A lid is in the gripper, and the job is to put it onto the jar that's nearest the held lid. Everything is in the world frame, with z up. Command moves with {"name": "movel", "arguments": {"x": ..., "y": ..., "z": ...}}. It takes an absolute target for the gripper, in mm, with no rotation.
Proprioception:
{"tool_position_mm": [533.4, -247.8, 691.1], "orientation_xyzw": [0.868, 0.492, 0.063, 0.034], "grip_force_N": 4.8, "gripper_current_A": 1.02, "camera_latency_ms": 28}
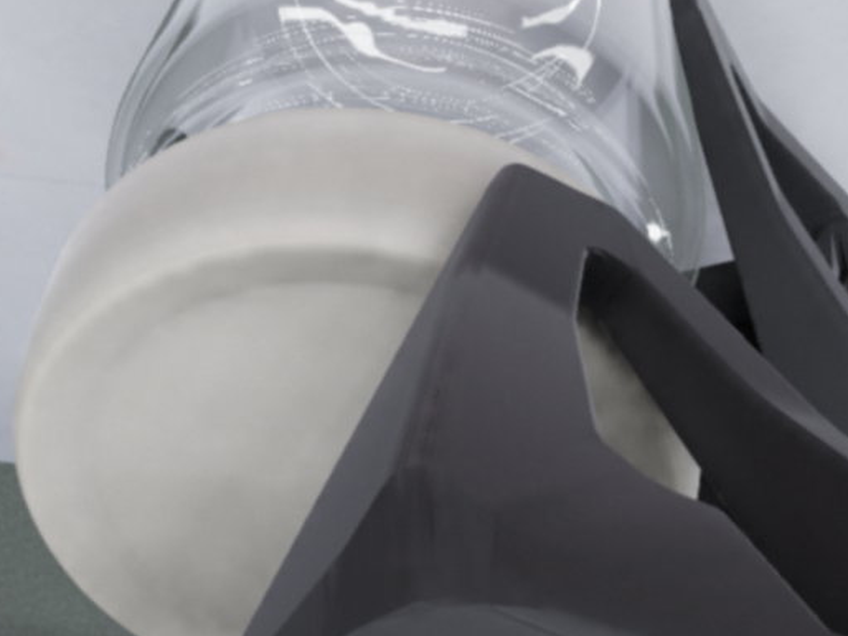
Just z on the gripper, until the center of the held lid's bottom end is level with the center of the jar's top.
{"name": "movel", "arguments": {"x": 533.4, "y": -247.8, "z": 685.5}}

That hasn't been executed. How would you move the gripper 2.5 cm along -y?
{"name": "movel", "arguments": {"x": 533.4, "y": -272.8, "z": 691.1}}
